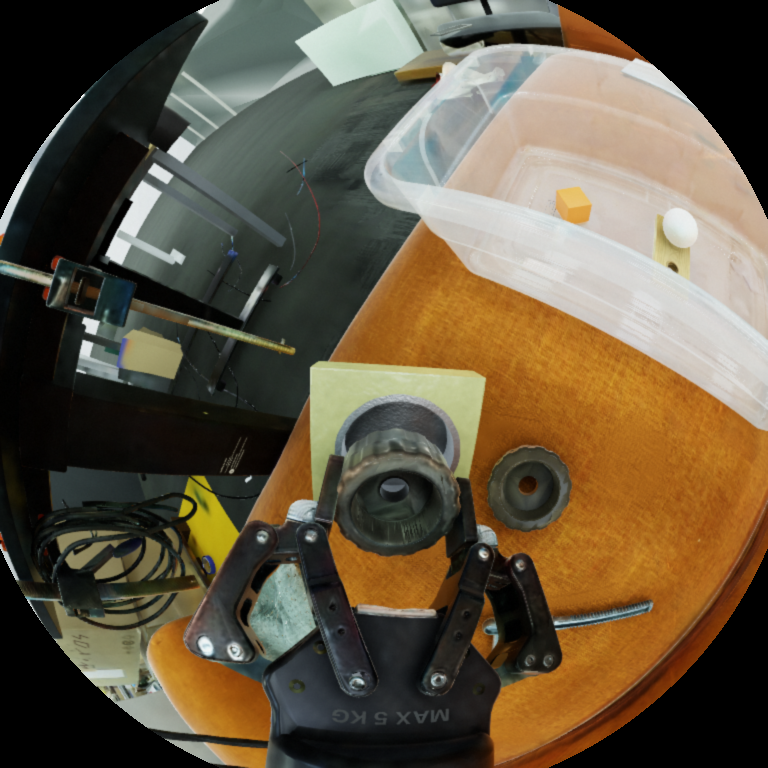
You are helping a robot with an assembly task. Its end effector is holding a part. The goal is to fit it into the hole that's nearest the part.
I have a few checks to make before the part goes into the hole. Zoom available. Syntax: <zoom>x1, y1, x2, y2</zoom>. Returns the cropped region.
<zoom>280, 380, 500, 600</zoom>
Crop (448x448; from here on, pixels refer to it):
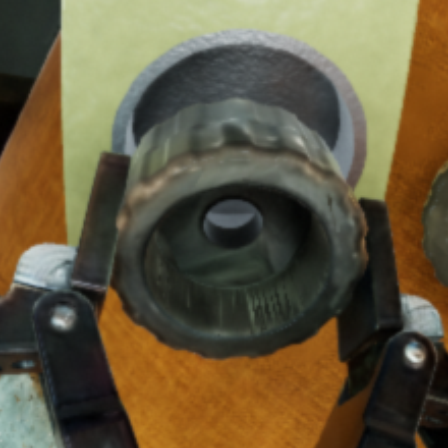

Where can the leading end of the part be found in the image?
(230, 204)

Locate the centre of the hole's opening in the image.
(240, 154)

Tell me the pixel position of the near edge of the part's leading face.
(218, 99)

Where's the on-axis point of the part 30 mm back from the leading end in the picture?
(238, 267)

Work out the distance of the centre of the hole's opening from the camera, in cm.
16.4 cm

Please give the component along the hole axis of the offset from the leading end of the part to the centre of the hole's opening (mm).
11.6 mm

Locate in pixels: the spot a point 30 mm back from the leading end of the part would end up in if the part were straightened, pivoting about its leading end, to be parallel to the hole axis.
(236, 274)

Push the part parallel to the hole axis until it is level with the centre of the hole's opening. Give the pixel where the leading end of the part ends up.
(228, 183)

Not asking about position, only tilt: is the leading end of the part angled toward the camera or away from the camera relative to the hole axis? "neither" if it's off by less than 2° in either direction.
Away

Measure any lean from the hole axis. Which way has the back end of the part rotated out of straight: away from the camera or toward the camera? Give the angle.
Toward the camera, 4°

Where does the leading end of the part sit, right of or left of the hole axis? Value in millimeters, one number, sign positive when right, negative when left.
-4.2

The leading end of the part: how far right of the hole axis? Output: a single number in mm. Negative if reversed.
-4.2

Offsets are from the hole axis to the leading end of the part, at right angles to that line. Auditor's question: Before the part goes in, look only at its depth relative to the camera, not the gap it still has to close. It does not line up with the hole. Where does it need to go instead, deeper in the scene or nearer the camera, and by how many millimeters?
Nearer the camera, 8.7 mm
